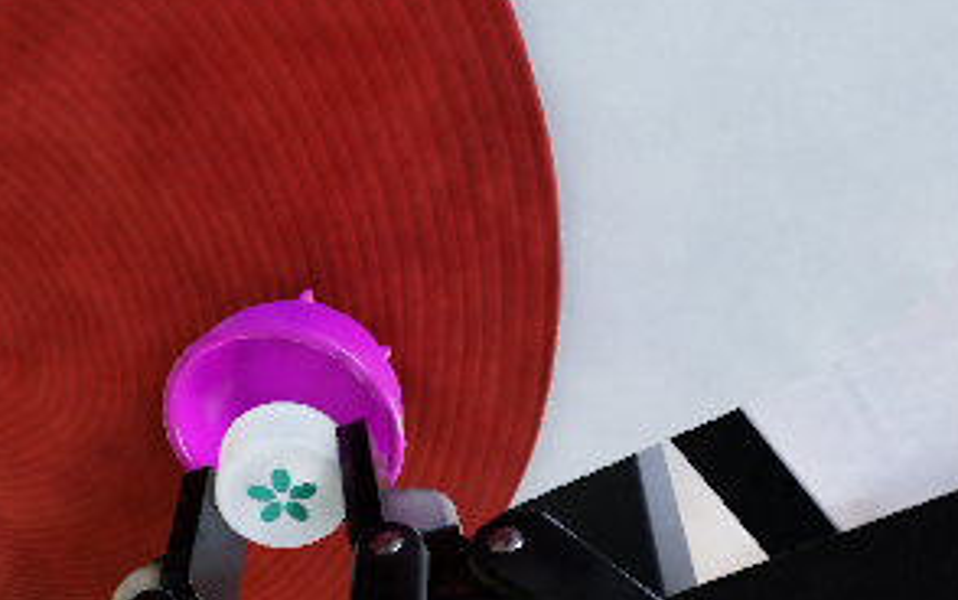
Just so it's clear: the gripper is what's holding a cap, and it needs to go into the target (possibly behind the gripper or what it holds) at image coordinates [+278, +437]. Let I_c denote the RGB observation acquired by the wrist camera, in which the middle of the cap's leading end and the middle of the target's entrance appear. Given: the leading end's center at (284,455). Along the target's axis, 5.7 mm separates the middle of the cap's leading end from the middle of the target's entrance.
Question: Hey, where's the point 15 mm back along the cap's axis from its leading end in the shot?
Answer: (282,495)
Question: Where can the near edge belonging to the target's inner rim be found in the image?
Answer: (316,348)
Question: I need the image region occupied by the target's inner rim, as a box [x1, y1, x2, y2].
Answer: [173, 337, 389, 522]
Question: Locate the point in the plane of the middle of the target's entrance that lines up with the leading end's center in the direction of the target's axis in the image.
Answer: (290,441)
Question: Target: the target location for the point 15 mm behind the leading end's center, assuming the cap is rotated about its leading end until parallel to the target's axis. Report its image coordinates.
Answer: (266,496)
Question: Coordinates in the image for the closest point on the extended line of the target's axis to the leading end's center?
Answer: (271,450)
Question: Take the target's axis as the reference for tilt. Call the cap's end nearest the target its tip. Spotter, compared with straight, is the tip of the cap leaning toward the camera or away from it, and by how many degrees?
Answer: Away from the camera, 7°
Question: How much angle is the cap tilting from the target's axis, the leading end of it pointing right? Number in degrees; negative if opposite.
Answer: -12
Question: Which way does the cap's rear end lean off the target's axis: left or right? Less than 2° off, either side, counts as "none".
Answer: right
